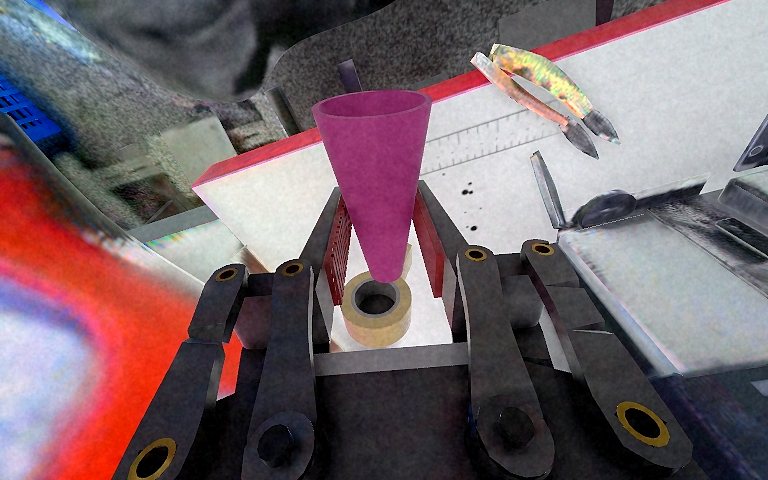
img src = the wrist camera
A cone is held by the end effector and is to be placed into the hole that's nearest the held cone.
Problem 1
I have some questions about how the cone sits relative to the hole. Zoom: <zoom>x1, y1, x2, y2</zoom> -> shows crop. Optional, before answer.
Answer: <zoom>300, 170, 550, 420</zoom>
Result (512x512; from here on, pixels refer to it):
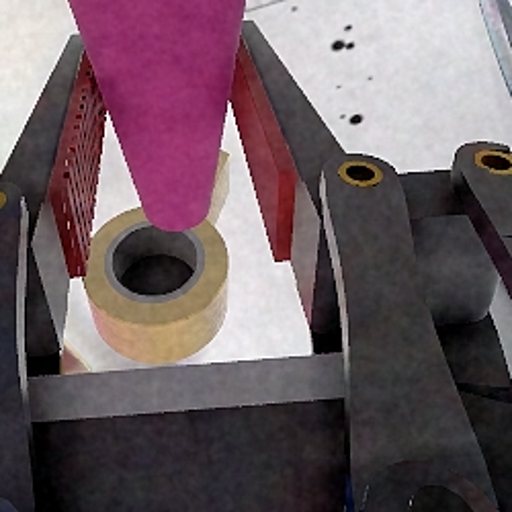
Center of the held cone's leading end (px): (176, 206)
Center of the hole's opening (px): (154, 258)
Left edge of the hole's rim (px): (111, 263)
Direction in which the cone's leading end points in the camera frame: [0.07, 0.77, 0.63]
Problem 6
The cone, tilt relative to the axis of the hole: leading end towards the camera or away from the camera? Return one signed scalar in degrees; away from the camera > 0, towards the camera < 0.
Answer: -2
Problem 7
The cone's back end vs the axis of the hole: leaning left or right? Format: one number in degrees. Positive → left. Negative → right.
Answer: +1
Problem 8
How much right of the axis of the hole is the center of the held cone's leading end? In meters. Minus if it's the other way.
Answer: +0.0093
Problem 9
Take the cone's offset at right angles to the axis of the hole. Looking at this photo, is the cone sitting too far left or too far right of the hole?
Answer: It's sitting too far right.
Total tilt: 3°
